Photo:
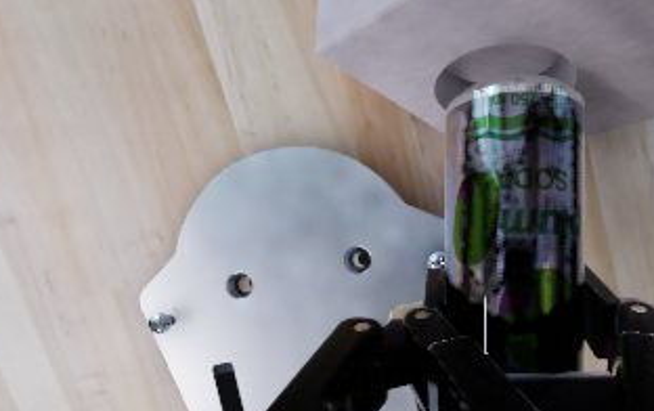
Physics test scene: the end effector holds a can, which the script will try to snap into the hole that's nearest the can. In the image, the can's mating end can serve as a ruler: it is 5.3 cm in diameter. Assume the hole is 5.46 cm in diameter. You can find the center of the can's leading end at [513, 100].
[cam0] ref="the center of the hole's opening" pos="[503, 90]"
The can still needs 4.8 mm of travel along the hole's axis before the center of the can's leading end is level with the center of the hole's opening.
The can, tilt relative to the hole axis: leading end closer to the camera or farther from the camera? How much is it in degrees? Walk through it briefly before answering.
If it were straight, the can would be seen about 60° from end-on
It's seen about 68° from end-on
Its rear end leans 68 - 60 = 8° farther from the camera, so its leading end points closer to the camera
So: 8 degrees closer

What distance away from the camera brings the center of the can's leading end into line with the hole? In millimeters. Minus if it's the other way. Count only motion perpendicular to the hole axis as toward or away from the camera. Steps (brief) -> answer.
Leading end at [513, 100], hole at [503, 90]
Gap along the axis ≈ 4.8 mm
Pushed straight in, it lands at [512, 89]
Its miss has a component of 0.2 px closer to the camera
Scale that way ≈ 1.42 px/mm
Offset = 0.2 / 1.42 = 0.1 mm
So: 0.1

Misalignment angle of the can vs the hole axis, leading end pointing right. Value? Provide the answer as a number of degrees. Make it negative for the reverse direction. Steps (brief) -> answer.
Leading end at [513, 100]
50 mm back along its center line: [512, 228]
If it were straight, that would be at [515, 225]
The difference has a component of 3.1 px left
At about 2.65 px/mm, that's 3.1 / 2.65 = 1.2 mm
Its rear end leans asin(1.2 / 50) = 1° that way, so its leading end points right
So: 1

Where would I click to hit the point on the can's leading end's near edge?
[513, 72]

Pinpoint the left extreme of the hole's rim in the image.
[435, 97]
